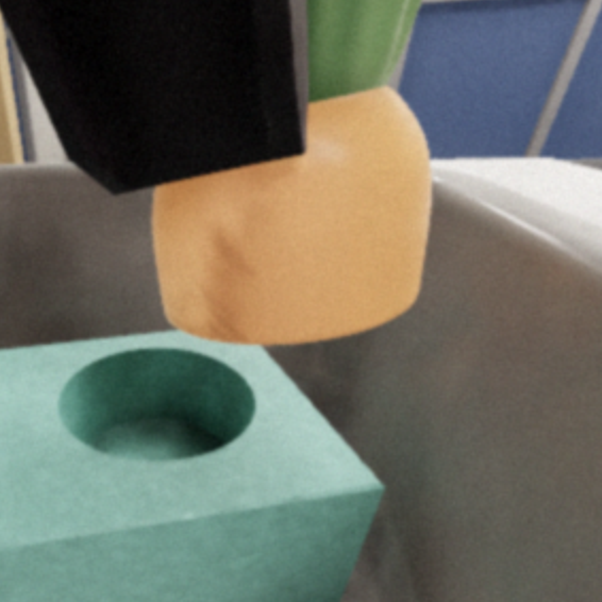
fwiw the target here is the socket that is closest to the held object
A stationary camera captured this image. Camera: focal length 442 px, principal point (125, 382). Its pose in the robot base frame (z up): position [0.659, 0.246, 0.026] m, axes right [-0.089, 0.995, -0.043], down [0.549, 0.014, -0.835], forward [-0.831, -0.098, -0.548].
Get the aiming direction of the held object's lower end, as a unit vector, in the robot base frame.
[0.05, 0.15, -0.99]
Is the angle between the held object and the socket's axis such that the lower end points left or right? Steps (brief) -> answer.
Lower end at (279, 295)
10 mm back along its center line: (278, 232)
If it were straight, that would be at (289, 232)
The difference has a component of 10.9 px left
At about 6.97 px/mm, that's 10.9 / 6.97 = 1.6 mm
Its tail end leans asin(1.6 / 10) = 9° that way, so its lower end points right
So: right
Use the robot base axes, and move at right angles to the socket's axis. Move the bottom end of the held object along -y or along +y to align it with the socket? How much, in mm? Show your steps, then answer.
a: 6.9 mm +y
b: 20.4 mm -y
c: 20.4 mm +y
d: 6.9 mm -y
Move right ≈ -21.1 mm, along [0.10, 0.99, 0.00]
Move to the far side ≈ 4.7 mm, along [-0.99, 0.10, 0.00]
y: -21.1 × 0.99 + 4.7 × 0.1 = -20.4 mm
So: b
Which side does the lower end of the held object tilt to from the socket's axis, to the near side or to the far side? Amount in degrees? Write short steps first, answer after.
If it were straight, the held object would be seen about 68° from end-on
It's seen about 69° from end-on
Its tail end leans 69 - 68 = 1° to the far side, so its lower end points to the near side
So: near side, 1°
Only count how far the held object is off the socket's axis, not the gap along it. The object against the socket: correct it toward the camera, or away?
away
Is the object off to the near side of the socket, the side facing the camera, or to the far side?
near
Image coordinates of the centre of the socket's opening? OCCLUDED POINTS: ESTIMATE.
(155, 394)
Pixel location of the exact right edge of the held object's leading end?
(411, 280)
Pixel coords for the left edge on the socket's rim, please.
(62, 387)
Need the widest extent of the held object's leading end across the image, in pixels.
254 px
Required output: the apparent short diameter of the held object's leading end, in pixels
86 px
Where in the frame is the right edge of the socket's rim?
(255, 402)
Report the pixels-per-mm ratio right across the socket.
4.8
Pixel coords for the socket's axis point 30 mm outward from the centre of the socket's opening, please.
(154, 251)
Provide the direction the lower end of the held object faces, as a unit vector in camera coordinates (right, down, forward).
[0.19, 0.85, 0.48]
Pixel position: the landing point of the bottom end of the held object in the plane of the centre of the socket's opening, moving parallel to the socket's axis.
(260, 416)
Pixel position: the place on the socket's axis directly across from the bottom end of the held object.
(154, 281)
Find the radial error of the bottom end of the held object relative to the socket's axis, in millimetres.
21.6 mm
